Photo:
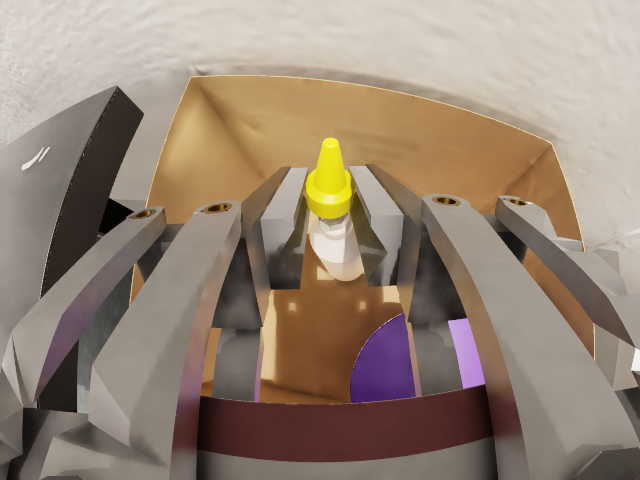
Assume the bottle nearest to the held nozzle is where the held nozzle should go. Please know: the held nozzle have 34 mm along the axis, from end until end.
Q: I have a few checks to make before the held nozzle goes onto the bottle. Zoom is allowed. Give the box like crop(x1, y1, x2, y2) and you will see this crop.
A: crop(260, 130, 390, 260)
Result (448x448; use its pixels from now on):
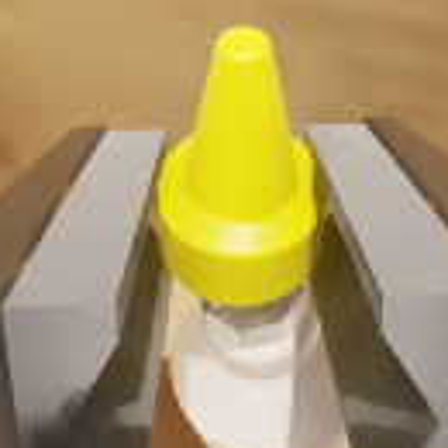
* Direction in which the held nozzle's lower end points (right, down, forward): [0.02, 0.45, 0.89]
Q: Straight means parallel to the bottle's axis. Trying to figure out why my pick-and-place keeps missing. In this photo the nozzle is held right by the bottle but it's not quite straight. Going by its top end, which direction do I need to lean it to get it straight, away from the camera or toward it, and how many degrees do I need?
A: Toward the camera, 9°
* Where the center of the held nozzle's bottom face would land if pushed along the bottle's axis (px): (251, 281)
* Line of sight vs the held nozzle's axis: 35°
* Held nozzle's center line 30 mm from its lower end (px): (243, 69)
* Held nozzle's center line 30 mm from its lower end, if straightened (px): (203, 115)
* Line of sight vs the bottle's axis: 23°
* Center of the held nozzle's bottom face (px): (240, 241)
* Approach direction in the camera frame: [0.15, 0.27, 0.95]
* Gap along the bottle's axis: 14 mm
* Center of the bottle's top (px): (249, 279)
